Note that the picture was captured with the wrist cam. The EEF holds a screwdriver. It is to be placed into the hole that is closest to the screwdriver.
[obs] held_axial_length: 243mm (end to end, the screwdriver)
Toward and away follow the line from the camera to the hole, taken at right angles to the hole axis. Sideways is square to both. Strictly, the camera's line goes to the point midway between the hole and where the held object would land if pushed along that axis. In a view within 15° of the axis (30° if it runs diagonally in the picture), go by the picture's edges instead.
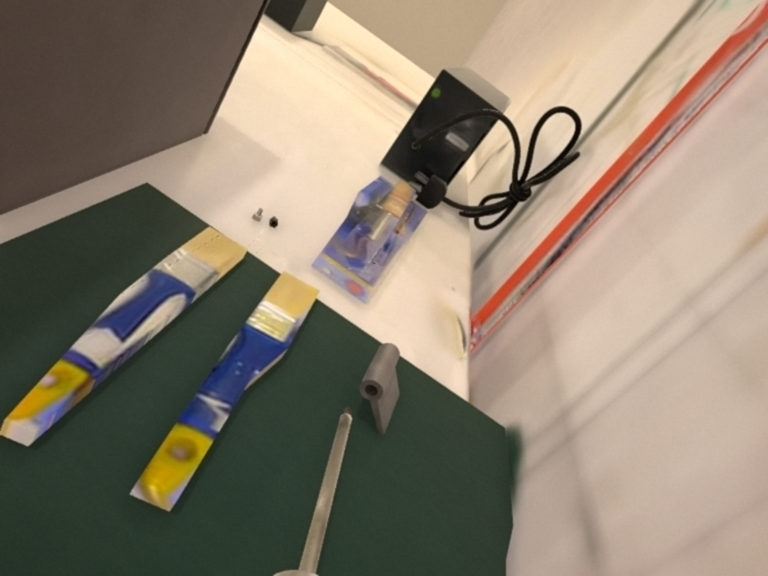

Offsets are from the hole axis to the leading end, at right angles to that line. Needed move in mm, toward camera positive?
4.1 mm

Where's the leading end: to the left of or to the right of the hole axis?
Left

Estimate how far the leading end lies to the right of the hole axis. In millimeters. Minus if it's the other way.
-6.9

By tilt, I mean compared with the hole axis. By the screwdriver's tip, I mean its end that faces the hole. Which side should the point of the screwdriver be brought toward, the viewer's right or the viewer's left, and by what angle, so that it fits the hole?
The viewer's right, 8°

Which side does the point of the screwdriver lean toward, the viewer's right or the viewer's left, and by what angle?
The viewer's left, 8°

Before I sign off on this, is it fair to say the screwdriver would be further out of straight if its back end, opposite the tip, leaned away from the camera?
No

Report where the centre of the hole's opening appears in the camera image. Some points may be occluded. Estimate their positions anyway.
(371, 390)

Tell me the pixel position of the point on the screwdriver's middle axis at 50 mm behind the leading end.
(334, 467)

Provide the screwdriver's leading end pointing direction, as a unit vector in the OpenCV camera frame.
[0.06, -0.33, 0.94]

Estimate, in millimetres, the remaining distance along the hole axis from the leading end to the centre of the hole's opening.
17.6 mm

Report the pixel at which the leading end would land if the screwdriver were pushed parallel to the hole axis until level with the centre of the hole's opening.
(357, 390)

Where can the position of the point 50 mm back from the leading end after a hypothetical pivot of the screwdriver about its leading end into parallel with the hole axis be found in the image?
(316, 471)
